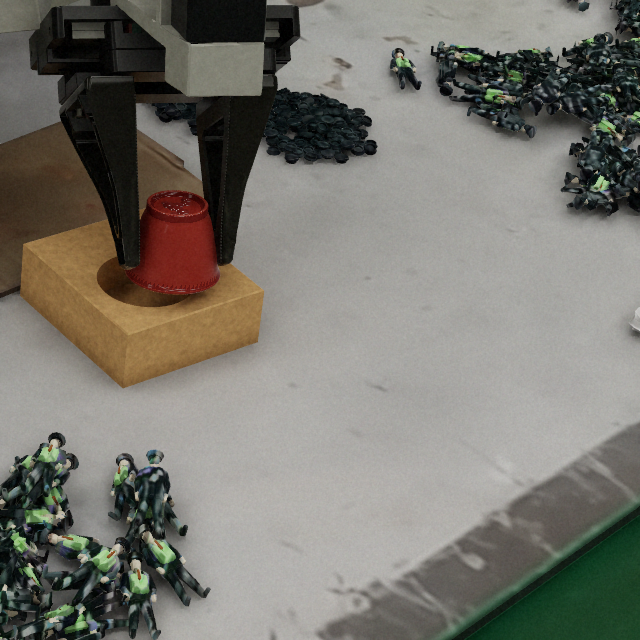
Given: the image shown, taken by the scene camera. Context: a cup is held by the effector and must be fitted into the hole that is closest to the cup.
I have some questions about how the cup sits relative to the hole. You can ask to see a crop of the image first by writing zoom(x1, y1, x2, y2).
zoom(80, 160, 310, 390)
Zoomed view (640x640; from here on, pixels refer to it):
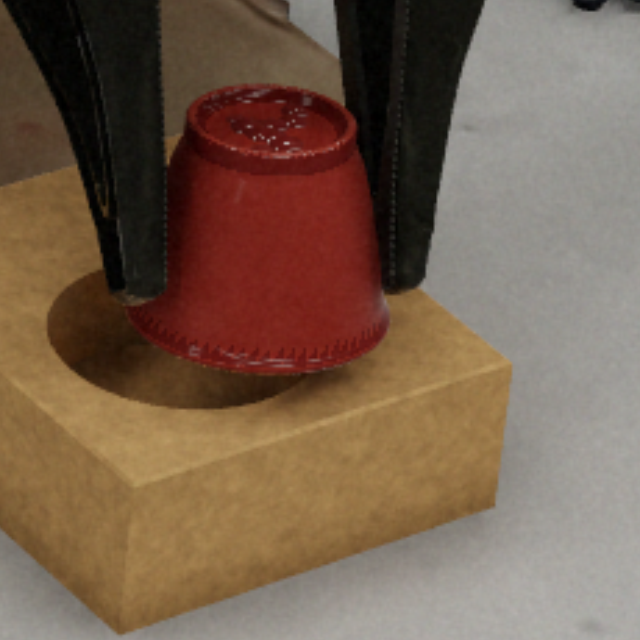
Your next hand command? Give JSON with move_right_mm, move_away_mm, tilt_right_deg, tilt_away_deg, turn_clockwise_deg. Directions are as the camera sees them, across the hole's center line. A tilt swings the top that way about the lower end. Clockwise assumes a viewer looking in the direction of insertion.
{"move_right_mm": -10.5, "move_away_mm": 1.7, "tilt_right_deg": 1, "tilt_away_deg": -6, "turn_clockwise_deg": 0}
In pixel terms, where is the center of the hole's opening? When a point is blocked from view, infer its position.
(183,333)
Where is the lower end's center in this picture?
(257,315)
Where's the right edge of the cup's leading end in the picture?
(389,326)
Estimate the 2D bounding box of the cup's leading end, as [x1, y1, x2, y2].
[125, 257, 389, 376]
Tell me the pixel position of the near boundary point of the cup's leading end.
(251,375)
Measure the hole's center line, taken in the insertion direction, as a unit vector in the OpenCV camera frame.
[-0.12, 0.83, 0.55]
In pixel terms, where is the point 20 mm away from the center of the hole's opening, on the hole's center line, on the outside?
(194,218)
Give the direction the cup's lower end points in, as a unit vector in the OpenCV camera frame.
[-0.09, 0.89, 0.46]
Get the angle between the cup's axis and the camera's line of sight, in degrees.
64 degrees
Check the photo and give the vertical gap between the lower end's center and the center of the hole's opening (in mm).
5 mm
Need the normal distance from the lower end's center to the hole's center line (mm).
11 mm
